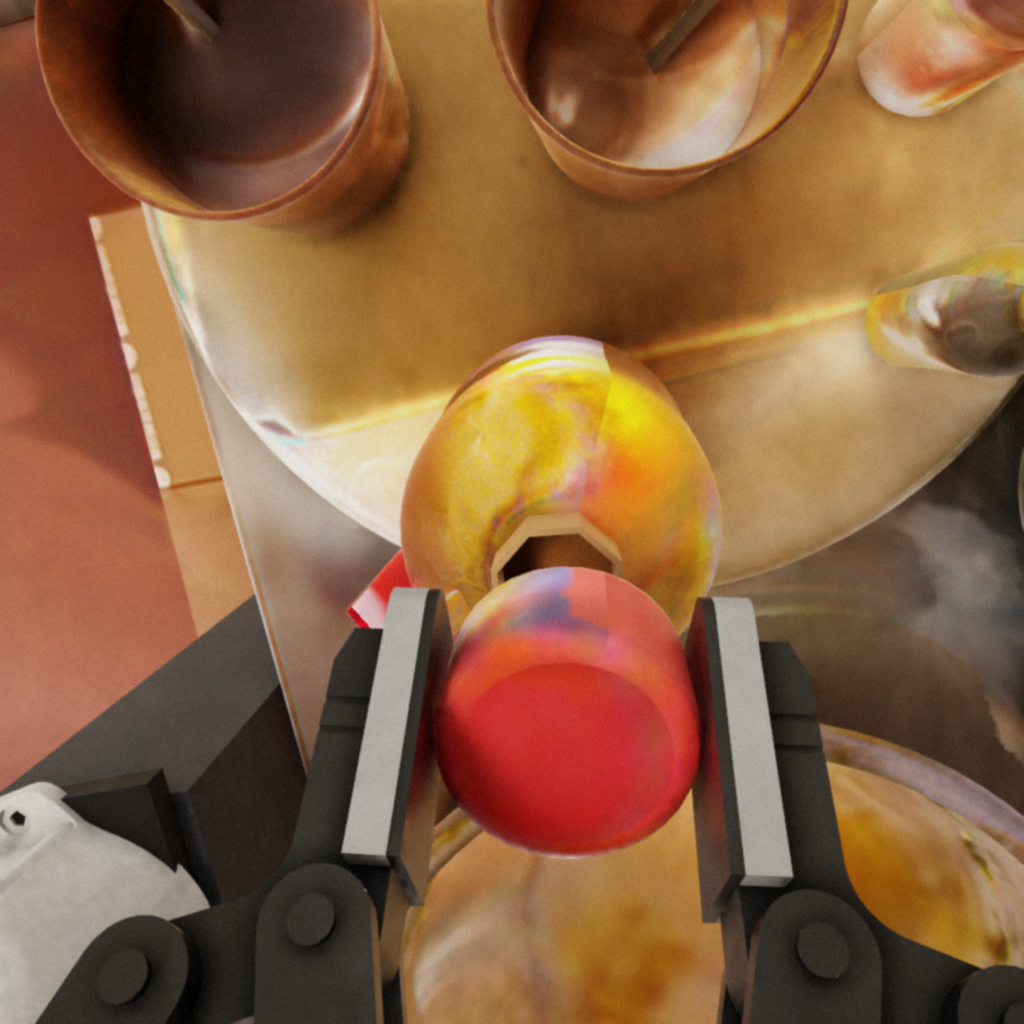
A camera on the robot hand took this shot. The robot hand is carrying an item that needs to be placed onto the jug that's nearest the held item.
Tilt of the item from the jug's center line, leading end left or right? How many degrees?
right, 1°
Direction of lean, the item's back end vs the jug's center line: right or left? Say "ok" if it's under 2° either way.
ok
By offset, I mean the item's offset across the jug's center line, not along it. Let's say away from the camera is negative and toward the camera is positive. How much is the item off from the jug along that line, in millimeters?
+2.4 mm
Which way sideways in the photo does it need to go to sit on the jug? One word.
left
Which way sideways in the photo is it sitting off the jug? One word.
right
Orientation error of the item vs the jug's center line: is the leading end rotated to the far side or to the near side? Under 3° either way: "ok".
near side
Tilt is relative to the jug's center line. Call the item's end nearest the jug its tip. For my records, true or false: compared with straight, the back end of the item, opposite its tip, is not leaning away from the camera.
False
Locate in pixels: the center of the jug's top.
(558, 593)
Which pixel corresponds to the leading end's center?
(567, 670)
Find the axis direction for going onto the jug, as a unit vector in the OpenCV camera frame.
[0.06, -0.18, 0.98]
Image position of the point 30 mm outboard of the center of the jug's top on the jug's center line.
(558, 639)
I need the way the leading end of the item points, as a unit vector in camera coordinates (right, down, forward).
[0.07, -0.33, 0.94]
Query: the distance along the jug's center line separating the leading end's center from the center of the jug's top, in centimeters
5.08 cm
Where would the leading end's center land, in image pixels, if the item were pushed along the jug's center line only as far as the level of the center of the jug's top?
(565, 582)
